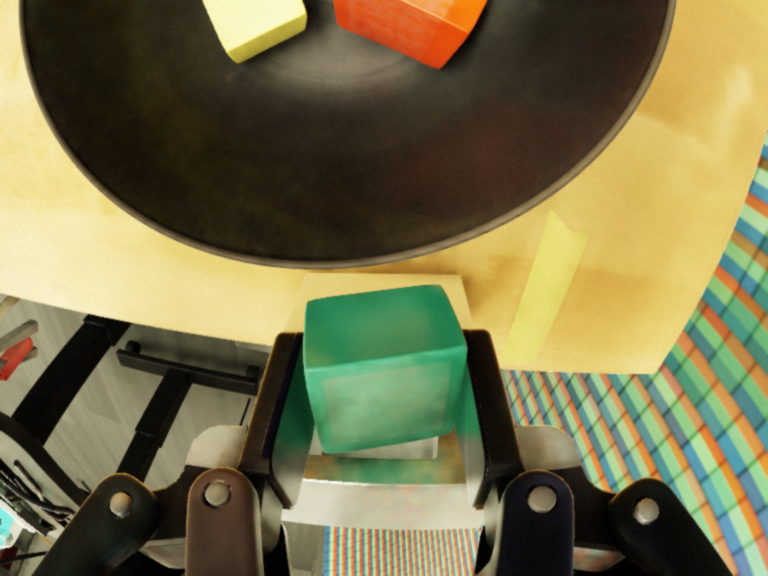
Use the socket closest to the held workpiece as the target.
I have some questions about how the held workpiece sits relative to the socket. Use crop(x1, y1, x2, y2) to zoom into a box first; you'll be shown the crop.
crop(250, 276, 550, 576)
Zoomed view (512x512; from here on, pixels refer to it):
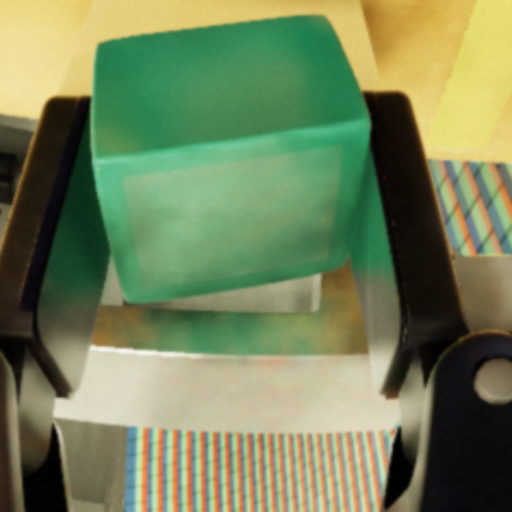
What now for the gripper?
Roll the held workpiece 14° clockwise, as seen from its tail end. Move the held workpiece 2 mm left. Then guide it straight in.
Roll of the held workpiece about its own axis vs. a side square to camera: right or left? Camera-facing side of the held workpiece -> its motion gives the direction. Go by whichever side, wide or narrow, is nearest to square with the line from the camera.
right
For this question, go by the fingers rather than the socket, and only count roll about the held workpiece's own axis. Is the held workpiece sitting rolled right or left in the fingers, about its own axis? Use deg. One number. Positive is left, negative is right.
-12
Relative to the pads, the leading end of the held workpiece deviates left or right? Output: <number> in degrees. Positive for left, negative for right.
1
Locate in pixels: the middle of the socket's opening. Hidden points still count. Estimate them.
[214, 247]
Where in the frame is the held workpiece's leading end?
[228, 234]
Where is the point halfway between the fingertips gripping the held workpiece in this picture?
[228, 137]
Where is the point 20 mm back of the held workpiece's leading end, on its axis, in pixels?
[228, 148]
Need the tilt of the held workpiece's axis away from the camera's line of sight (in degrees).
37
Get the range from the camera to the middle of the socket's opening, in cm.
10.8 cm
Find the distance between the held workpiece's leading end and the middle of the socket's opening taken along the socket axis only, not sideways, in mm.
3
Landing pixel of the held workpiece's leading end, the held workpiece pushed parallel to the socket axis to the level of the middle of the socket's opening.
[229, 246]
